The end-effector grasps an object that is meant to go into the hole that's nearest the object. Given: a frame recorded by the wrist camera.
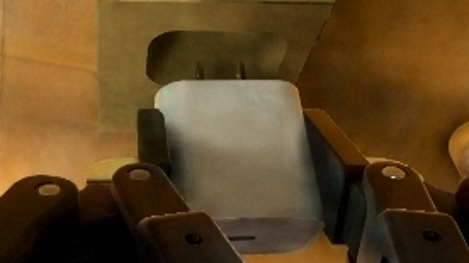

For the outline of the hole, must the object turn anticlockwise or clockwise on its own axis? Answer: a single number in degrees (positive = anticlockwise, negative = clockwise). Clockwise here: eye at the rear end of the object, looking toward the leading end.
-2

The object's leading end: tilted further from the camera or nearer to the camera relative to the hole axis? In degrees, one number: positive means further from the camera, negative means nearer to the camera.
2

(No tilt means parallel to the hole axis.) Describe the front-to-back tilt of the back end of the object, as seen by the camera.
Leaning toward the camera

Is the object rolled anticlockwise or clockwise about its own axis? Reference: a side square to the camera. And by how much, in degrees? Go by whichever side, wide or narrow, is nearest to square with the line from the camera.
clockwise, 12°

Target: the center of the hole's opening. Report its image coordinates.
(214, 60)

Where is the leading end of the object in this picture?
(219, 64)

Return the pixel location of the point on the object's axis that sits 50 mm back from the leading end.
(236, 211)

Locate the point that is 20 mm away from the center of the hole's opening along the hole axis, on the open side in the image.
(220, 114)

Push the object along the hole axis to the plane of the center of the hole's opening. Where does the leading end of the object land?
(218, 59)

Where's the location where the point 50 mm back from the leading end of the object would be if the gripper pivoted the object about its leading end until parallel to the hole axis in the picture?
(236, 213)

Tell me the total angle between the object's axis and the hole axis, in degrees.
2°
